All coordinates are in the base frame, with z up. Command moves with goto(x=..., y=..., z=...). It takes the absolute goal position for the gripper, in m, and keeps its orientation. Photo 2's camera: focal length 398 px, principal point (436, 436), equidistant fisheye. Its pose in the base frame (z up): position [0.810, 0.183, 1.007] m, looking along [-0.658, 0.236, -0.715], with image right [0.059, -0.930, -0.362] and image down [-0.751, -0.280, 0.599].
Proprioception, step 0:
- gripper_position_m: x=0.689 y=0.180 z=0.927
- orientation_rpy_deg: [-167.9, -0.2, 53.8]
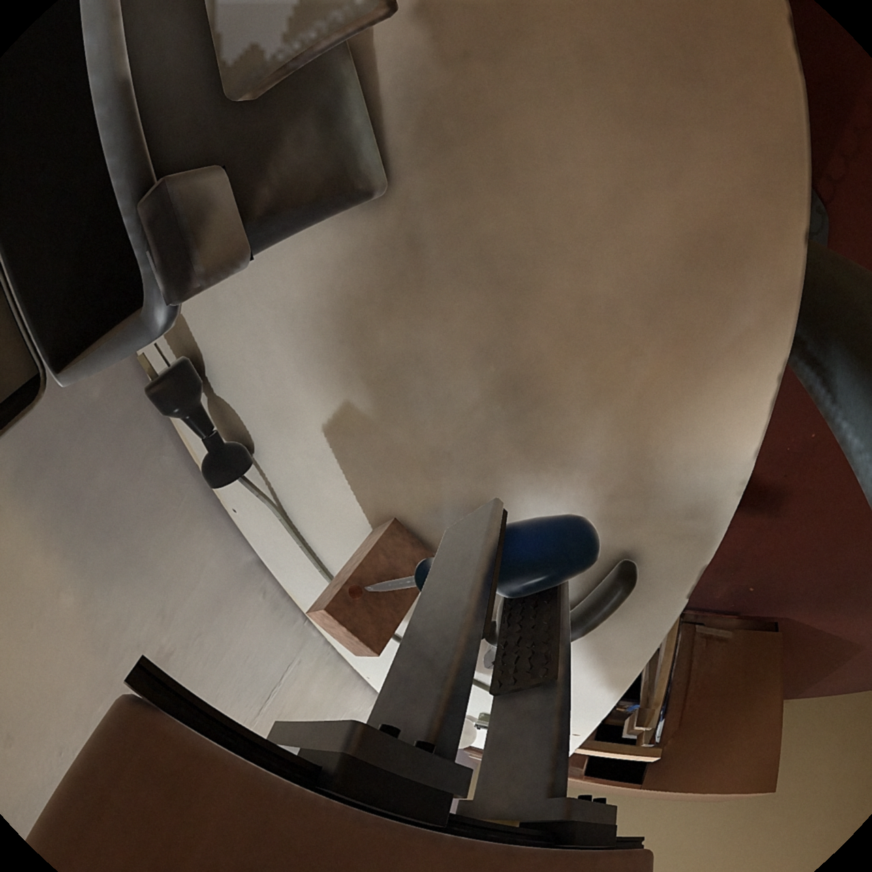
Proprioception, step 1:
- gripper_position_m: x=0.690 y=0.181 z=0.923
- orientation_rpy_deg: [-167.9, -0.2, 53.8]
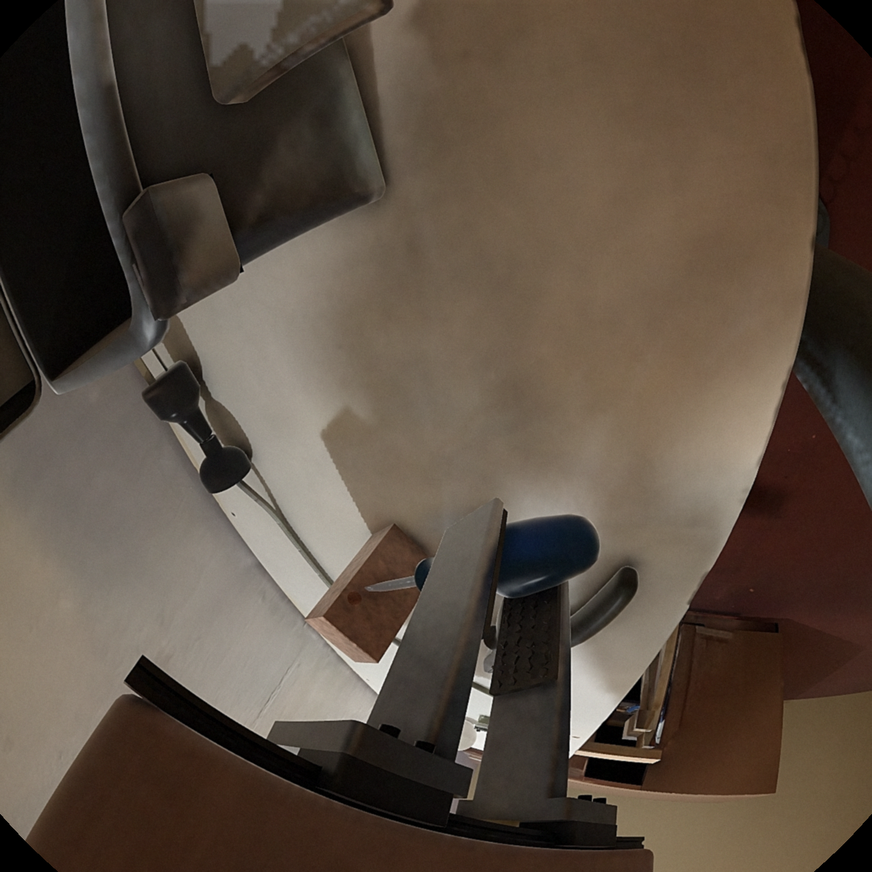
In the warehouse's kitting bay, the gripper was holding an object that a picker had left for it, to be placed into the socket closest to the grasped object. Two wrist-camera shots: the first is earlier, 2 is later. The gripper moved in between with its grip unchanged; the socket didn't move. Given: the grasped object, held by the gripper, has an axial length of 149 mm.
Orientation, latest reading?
[-167.9, -0.2, 53.8]
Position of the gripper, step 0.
x=0.689 y=0.180 z=0.927
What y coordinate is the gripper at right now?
0.181 m
